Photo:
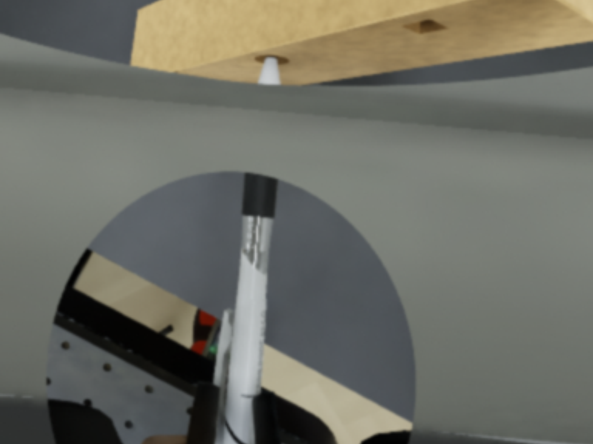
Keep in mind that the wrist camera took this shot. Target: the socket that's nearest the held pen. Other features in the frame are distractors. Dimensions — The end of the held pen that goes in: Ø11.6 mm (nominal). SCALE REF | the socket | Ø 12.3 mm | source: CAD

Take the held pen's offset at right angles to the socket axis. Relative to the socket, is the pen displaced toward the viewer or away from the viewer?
Toward the viewer
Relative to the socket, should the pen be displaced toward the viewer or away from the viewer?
Away from the viewer
